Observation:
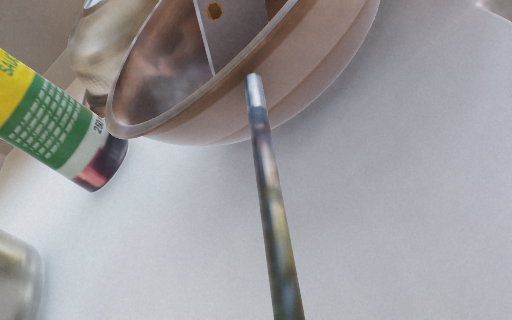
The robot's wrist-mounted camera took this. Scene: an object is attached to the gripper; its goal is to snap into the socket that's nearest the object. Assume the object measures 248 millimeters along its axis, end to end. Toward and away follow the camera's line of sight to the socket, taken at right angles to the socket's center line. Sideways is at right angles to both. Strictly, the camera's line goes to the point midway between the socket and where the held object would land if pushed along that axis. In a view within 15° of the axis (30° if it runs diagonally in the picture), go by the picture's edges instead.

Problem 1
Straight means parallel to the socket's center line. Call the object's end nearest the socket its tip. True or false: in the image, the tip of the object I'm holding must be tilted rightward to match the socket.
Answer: False
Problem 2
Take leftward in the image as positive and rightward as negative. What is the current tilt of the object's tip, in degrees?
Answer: -8.4°
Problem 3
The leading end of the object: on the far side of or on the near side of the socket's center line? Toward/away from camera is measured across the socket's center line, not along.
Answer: Far side
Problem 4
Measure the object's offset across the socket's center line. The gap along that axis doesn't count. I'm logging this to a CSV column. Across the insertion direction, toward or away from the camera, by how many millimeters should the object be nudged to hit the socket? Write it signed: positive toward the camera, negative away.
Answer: 3.7
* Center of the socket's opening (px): (214, 11)
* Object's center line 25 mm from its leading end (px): (257, 110)
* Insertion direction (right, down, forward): [-0.22, -0.51, 0.83]
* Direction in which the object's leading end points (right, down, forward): [-0.07, -0.55, 0.83]
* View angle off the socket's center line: 16.9°
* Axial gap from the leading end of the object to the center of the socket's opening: 95.9 mm
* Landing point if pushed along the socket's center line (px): (217, 17)
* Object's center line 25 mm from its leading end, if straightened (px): (267, 107)
